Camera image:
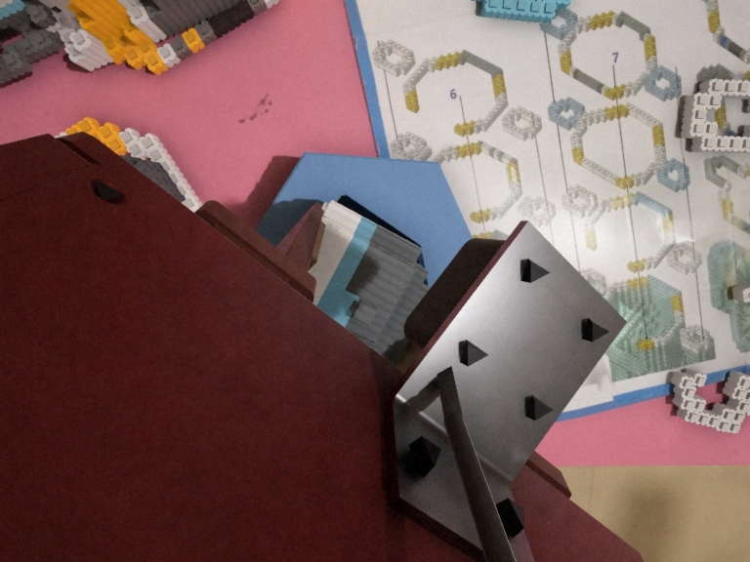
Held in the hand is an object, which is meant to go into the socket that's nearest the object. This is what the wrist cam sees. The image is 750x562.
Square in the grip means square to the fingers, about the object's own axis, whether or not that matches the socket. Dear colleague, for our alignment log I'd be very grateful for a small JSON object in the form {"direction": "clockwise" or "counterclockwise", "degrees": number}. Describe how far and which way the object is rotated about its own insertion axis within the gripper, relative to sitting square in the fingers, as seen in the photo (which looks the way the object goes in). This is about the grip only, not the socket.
{"direction": "counterclockwise", "degrees": 13}
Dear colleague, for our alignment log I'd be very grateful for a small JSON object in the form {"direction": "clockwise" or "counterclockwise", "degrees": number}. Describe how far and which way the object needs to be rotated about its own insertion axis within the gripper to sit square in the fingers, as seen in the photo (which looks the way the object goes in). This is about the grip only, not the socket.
{"direction": "clockwise", "degrees": 13}
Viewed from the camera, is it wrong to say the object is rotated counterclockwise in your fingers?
No
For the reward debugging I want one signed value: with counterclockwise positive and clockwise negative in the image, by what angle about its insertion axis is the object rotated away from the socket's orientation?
6°
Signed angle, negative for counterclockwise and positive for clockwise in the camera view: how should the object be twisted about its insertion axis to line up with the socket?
6°
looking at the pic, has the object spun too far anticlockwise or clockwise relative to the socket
anticlockwise
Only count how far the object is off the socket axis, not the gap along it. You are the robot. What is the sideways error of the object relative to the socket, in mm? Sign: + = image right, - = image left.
-1.8 mm
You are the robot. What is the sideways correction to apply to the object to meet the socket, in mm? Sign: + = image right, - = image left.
+1.8 mm
